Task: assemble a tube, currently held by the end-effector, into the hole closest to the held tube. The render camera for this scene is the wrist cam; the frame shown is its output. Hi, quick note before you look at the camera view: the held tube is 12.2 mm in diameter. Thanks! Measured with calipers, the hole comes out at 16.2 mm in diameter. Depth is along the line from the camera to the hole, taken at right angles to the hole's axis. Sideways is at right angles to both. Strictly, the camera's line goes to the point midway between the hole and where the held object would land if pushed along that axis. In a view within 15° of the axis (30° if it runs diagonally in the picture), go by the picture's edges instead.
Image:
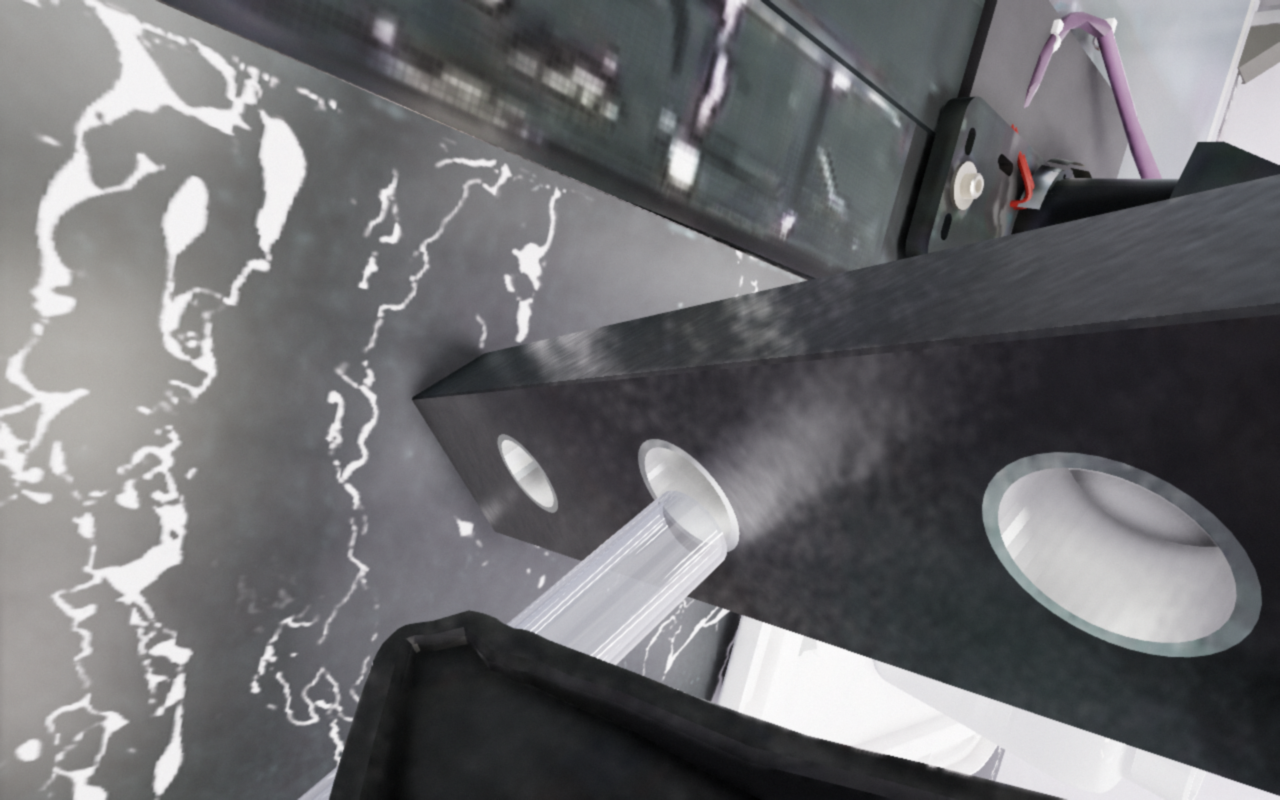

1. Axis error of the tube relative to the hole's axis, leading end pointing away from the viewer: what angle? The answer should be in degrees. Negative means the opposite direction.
+6
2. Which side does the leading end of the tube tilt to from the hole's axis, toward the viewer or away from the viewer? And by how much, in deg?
6° away
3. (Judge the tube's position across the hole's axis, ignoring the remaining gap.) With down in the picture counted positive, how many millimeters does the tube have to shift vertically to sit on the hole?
-3.7 mm
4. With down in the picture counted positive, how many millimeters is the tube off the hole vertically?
3.7 mm
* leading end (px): [691, 528]
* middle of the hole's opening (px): [686, 496]
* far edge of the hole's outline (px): [668, 513]
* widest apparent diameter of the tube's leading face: 90 px
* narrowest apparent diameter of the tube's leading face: 45 px
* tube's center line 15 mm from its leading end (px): [614, 597]
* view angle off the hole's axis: 64°
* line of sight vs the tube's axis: 60°
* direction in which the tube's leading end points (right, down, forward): [0.68, -0.49, 0.55]
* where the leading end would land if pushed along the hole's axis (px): [701, 519]
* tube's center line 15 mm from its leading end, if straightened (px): [611, 599]
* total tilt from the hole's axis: 6°
